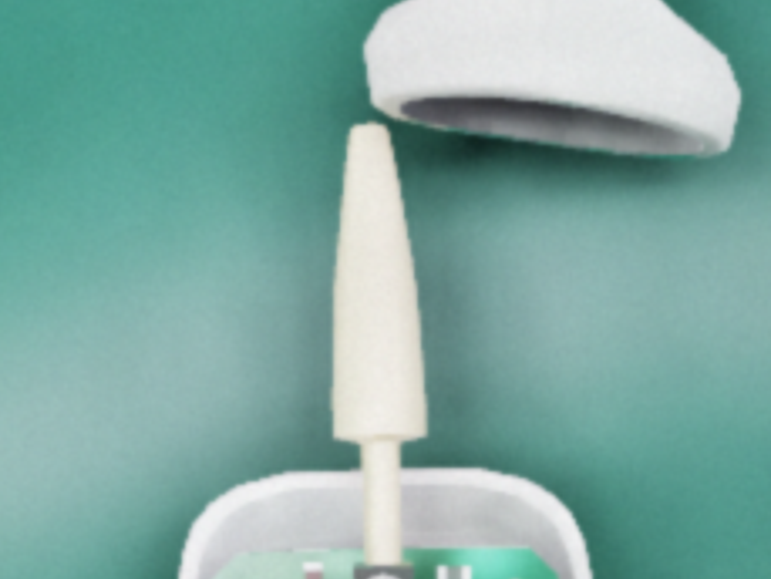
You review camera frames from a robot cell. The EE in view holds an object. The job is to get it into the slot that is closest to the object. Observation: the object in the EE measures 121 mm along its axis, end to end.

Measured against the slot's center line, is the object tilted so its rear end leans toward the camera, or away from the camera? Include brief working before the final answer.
If it were straight, the object would be seen about 73° from end-on
It's seen about 67° from end-on
Its rear end leans 73 - 67 = 6° toward the camera, so its leading end points away from the camera
Answer: Toward
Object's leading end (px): [369, 130]
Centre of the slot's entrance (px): [554, 123]
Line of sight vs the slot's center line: 71 degrees
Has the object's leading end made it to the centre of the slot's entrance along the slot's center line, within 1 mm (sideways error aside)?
Yes
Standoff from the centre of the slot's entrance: 0.9 mm
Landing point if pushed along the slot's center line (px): [369, 119]
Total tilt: 8 degrees
